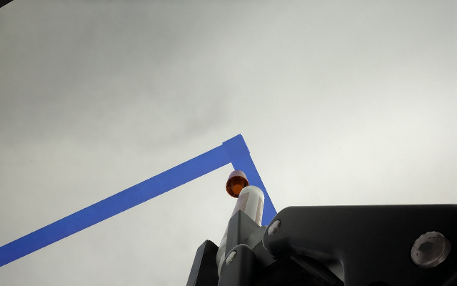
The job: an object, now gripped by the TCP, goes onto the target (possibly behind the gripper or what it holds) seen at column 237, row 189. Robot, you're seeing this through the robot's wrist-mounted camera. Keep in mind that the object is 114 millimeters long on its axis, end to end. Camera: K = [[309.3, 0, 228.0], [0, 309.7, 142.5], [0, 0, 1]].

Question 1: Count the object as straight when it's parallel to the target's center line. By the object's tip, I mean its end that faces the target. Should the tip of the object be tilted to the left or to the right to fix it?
The tip should be tilted to the left.

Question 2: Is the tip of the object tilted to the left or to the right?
The tip is tilted to the right.

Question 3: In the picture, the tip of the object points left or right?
right

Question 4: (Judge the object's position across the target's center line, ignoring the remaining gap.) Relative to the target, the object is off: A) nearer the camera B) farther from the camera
A

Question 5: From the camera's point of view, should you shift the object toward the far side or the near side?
The far side

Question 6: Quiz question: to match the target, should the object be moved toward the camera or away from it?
Away from it

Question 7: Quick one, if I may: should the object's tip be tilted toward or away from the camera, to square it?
Toward

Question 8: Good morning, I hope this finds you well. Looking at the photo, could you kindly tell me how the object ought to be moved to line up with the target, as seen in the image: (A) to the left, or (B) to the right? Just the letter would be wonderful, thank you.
A
